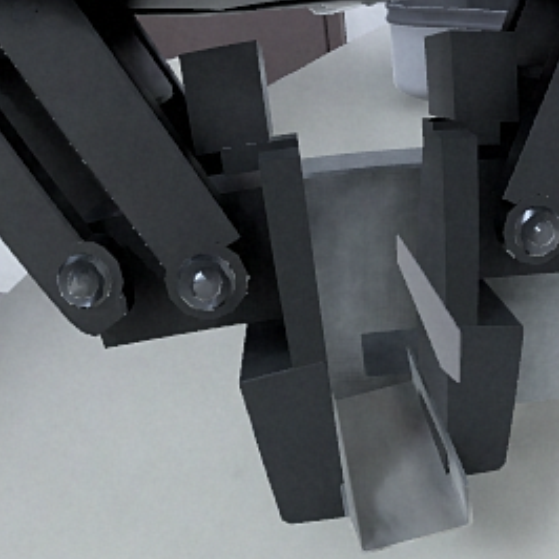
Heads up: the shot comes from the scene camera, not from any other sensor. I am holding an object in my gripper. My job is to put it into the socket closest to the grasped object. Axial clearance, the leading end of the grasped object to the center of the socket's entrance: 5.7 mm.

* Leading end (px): (370, 374)
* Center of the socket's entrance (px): (407, 351)
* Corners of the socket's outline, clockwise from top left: (360, 333), (450, 325), (451, 368), (364, 377)
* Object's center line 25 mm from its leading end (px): (407, 503)
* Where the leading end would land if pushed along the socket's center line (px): (367, 356)

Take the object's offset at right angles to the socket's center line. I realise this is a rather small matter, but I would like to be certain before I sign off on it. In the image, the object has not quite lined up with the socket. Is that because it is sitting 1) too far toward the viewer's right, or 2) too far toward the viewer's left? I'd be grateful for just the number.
2

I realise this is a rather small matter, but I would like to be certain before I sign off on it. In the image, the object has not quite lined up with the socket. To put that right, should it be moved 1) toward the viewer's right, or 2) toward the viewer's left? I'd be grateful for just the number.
1

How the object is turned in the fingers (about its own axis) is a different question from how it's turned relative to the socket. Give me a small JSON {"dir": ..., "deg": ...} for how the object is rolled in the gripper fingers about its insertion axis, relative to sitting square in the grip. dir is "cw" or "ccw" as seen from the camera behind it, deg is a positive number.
{"dir": "ccw", "deg": 8}

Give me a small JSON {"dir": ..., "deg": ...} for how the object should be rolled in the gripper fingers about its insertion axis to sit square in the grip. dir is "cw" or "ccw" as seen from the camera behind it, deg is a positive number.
{"dir": "cw", "deg": 8}

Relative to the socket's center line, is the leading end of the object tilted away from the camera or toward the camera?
Toward

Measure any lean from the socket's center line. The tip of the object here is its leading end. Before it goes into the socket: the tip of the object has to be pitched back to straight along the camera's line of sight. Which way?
Away from the lens

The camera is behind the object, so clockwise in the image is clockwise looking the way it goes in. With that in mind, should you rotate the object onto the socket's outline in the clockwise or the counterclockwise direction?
Rotate it in the clockwise direction.

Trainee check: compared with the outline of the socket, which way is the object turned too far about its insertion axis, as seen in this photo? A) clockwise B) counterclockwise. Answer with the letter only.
B

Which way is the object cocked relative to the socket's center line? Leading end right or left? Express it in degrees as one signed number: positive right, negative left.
-4
